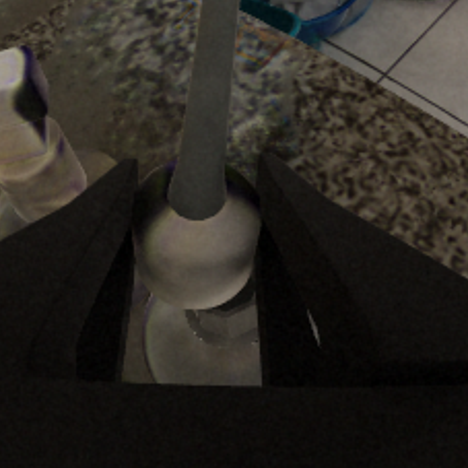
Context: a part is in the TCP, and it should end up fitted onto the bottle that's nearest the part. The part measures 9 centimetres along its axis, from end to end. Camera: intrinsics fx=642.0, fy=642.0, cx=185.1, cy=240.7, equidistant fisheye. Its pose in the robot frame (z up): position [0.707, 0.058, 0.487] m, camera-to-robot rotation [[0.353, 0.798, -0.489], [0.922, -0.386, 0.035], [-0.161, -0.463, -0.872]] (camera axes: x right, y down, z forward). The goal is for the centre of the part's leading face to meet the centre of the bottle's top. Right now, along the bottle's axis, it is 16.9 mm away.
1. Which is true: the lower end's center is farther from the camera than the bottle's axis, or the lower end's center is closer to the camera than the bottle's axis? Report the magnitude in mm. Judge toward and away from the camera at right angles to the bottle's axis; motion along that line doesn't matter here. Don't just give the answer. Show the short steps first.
Lower end at (194, 255), bottle at (224, 278)
Gap along the axis ≈ 16.9 mm
Pushed straight on, it lands at (204, 287)
Its miss has a component of 3.3 px closer to the camera
Scale that way ≈ 3.83 px/mm
Offset = 3.3 / 3.83 = 0.9 mm
Answer: closer, 0.9 mm

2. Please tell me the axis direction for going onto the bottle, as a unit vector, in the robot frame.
[0.00, 0.00, -1.00]

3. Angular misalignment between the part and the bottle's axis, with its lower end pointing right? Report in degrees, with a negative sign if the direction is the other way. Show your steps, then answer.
Lower end at (194, 255)
50 mm back along its center line: (202, 95)
If it were straight, that would be at (143, 104)
The difference has a component of 59.1 px right
At about 6.8 px/mm, that's 59.1 / 6.8 = 8.7 mm
Its top leans asin(8.7 / 50) = 10° that way, so its lower end points left
Answer: -10

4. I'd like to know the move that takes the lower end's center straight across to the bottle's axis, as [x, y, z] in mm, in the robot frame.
[-0.3, 5.0, 0.0]

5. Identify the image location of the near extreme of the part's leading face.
(209, 308)

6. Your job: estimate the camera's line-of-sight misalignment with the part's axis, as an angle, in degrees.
28 degrees

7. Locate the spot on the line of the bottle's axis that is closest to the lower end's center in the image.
(215, 245)
